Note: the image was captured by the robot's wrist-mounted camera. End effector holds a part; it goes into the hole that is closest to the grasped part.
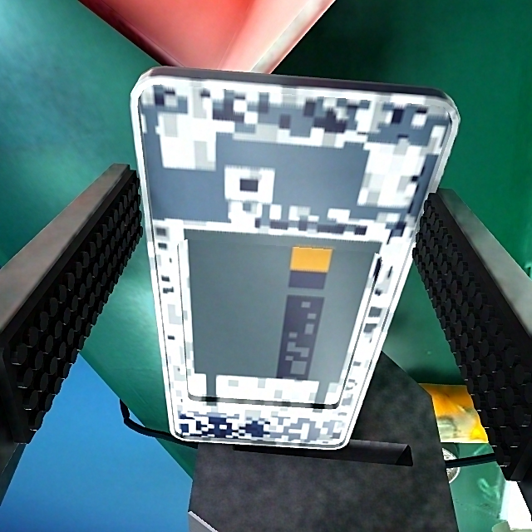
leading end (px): (259, 438)
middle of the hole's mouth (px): (322, 447)
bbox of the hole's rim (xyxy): [232, 428, 413, 466]
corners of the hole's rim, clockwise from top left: (234, 428), (410, 444), (413, 466), (232, 450)
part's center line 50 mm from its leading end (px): (266, 374)
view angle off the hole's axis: 27°
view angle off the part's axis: 29°
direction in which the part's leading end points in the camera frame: [-0.07, 0.74, 0.67]
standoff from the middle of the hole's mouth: 1.6 mm
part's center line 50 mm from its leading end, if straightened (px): (269, 380)
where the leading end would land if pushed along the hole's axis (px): (258, 440)
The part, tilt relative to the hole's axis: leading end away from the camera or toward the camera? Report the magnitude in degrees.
toward, 3°
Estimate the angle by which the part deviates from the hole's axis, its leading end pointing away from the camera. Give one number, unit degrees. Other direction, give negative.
-3
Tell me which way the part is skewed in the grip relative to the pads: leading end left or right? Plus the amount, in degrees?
left, 1°
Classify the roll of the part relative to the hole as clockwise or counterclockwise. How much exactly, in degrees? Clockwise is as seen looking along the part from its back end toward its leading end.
counterclockwise, 1°
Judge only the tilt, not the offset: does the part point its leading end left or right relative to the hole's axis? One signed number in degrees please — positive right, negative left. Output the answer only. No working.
2
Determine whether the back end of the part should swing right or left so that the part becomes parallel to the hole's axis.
right
